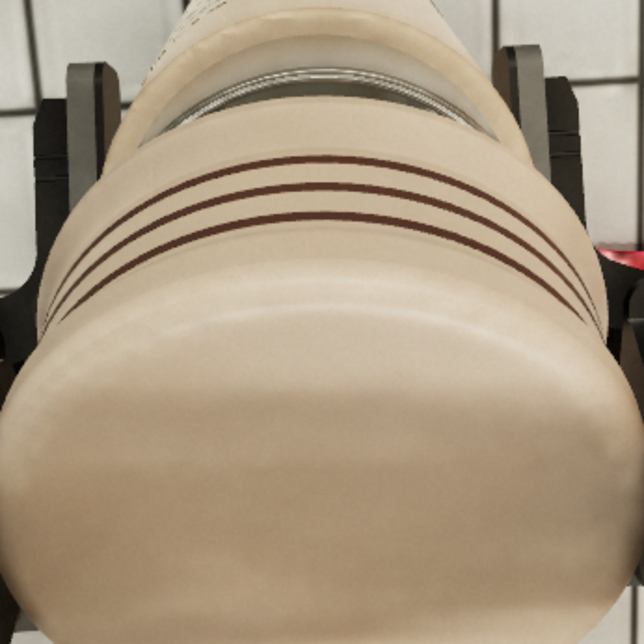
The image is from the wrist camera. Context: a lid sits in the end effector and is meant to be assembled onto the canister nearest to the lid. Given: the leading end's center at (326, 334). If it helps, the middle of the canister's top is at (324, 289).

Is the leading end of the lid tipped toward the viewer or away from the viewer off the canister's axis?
toward

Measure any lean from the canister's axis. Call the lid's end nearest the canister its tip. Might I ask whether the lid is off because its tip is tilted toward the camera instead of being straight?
Yes

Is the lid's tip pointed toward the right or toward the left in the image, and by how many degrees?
Toward the right, 3°

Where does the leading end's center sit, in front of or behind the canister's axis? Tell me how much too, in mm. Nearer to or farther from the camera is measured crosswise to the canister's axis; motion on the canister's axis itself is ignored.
0 mm

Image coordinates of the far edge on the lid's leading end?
(341, 523)

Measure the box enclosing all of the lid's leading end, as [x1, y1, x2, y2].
[41, 92, 603, 523]

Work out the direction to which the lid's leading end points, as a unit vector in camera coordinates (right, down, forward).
[-0.05, -0.55, 0.83]

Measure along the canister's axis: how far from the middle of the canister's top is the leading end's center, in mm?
13 mm

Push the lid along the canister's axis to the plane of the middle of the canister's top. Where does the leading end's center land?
(323, 293)

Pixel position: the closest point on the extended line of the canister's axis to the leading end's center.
(327, 330)

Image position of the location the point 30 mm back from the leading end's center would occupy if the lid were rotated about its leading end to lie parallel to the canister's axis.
(333, 459)
